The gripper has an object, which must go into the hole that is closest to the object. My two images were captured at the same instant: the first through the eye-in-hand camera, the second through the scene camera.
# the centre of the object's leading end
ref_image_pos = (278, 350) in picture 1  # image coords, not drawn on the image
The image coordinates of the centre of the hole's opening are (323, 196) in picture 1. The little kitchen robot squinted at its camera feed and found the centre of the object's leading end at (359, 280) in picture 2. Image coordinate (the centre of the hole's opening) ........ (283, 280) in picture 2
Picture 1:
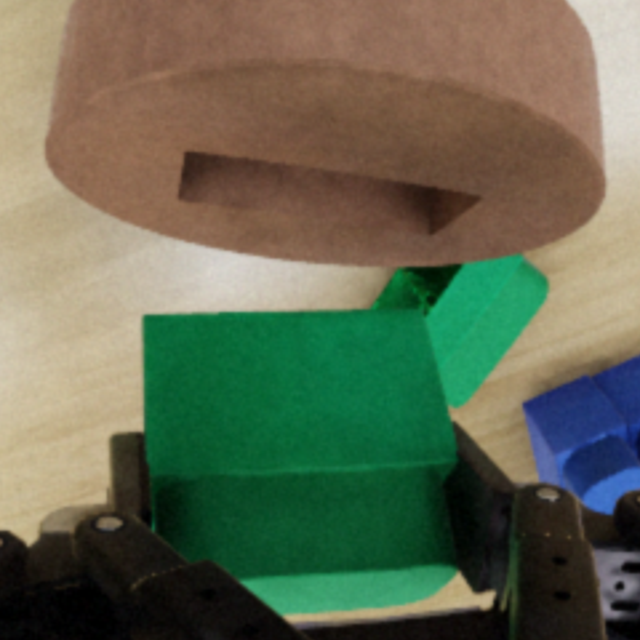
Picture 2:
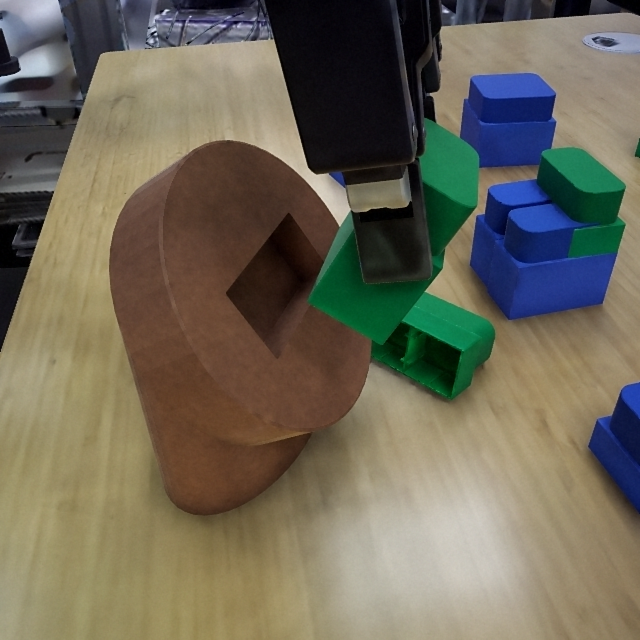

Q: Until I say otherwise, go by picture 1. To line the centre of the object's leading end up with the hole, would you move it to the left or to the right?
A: right
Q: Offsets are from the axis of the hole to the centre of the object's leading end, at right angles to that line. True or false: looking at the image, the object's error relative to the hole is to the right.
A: False
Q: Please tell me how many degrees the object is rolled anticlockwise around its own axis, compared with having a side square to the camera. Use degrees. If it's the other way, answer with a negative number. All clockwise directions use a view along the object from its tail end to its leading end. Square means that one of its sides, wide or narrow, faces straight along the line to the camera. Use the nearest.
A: -12
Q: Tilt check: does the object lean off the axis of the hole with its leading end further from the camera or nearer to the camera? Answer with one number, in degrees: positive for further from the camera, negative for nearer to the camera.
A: 26
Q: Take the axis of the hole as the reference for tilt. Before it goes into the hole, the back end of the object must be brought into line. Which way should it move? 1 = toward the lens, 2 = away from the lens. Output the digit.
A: 2
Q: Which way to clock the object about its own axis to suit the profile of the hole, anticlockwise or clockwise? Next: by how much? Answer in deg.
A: clockwise, 2 degrees
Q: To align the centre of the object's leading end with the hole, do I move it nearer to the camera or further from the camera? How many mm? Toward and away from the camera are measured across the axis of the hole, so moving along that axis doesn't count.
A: nearer, 9.3 mm
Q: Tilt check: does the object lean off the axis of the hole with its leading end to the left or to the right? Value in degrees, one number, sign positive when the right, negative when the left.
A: -12
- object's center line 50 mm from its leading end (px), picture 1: (303, 557)
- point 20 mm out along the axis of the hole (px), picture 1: (317, 281)
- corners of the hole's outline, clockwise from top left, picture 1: (185, 150), (485, 196), (431, 236), (177, 200)
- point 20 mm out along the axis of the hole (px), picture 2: (319, 264)
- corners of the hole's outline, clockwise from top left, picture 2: (288, 211), (330, 270), (277, 359), (225, 293)
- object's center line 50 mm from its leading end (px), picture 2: (431, 177)
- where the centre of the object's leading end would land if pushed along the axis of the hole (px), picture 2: (292, 307)
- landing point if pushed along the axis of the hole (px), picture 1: (290, 206)
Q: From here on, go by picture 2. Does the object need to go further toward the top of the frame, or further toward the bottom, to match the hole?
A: Further toward the top
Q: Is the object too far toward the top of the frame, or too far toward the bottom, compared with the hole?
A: Too far toward the bottom
